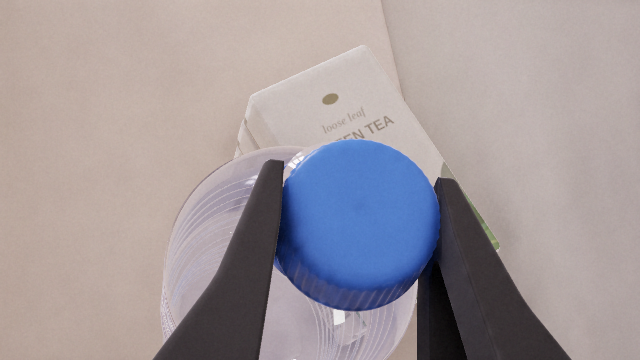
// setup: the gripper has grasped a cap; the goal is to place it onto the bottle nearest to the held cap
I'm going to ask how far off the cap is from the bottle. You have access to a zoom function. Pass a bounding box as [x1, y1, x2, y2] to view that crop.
[150, 0, 510, 360]
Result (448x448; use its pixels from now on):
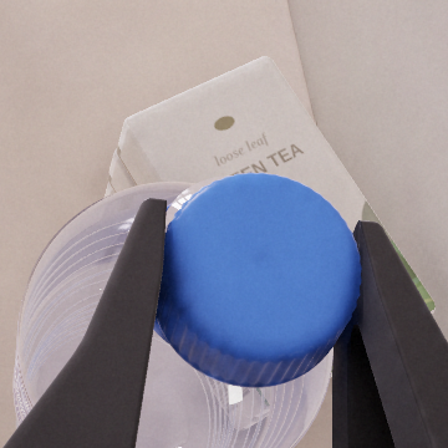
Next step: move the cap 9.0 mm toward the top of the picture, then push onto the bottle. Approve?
No. Tilt the cap's upper end 5 deg to the right and 3 deg toward the bottom of the picture, pivoting on its lower end. Then make that move, and slide it straight on.
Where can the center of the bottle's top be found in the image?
(237, 248)
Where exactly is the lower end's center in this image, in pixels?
(249, 292)
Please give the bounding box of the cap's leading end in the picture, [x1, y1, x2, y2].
[151, 203, 344, 388]
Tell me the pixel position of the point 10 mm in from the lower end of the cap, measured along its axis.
(260, 268)
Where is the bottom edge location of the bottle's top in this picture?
(238, 327)
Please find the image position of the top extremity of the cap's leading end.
(247, 203)
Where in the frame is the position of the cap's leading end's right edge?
(345, 295)
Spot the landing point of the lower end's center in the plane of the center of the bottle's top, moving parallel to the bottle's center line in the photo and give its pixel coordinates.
(240, 302)
